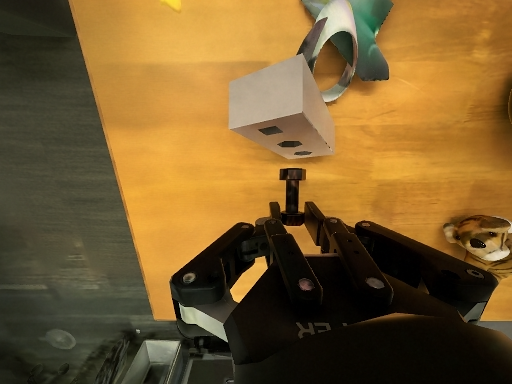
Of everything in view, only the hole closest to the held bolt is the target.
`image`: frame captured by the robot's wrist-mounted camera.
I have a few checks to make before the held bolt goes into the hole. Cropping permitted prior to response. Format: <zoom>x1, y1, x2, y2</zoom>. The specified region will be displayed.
<zoom>230, 90, 390, 250</zoom>
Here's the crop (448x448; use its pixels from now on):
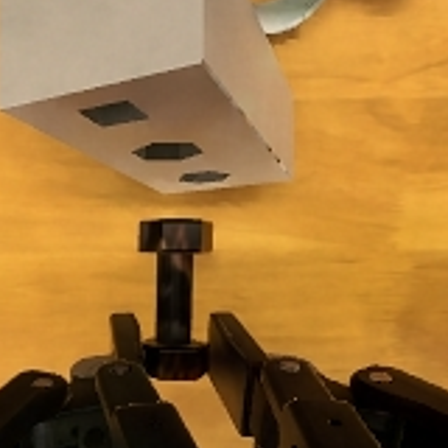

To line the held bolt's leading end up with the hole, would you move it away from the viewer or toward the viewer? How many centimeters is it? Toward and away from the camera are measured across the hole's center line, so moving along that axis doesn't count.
Unclear from this view: somewhere between 0.50 cm toward and 0.90 cm away. I'd look again from closer, or from another side.

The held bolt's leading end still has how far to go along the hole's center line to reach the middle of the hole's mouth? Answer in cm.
2.29 cm

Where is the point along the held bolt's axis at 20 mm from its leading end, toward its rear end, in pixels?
[174, 284]

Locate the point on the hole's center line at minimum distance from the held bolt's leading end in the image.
[167, 222]

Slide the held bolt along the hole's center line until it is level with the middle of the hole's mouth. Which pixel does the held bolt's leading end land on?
[176, 145]

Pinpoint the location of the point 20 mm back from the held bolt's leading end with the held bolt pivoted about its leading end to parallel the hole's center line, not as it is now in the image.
[176, 284]

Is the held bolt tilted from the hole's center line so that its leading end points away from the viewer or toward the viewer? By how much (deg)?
6° toward

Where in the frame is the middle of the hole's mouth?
[167, 152]

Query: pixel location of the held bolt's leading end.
[176, 218]
